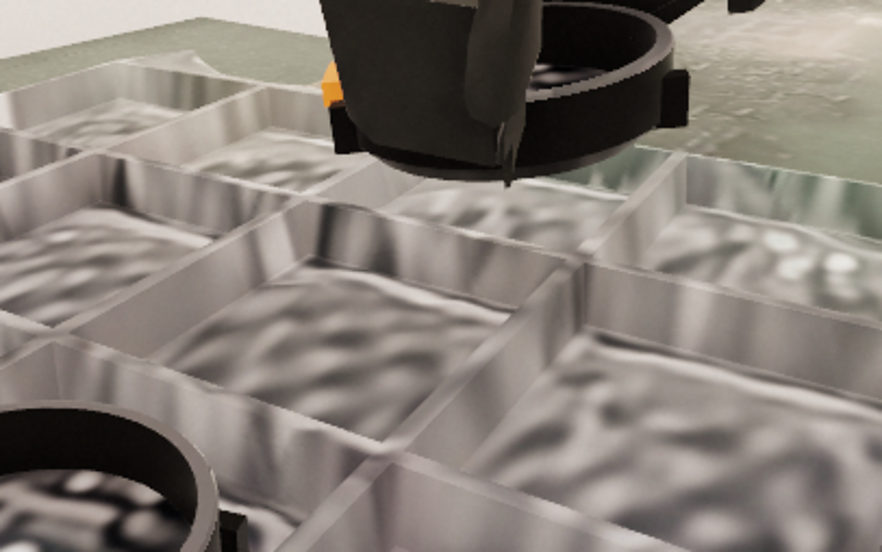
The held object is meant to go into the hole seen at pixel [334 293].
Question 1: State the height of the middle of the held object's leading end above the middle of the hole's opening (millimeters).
28.4 mm

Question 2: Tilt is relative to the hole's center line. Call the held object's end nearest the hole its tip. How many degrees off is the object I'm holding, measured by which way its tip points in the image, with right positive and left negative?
7°

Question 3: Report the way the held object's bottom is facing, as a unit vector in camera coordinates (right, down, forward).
[0.14, 0.85, 0.50]

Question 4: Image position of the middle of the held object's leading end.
(505, 125)

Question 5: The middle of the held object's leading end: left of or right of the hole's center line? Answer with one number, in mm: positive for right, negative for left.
25.5

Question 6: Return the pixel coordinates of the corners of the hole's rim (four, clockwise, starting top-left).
(66, 333), (305, 200), (567, 259), (382, 443)

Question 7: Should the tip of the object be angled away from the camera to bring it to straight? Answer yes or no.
no

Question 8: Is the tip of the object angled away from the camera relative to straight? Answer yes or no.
yes

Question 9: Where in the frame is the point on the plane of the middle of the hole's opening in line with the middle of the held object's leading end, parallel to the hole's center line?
(491, 296)

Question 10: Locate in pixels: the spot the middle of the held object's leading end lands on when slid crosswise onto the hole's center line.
(334, 124)
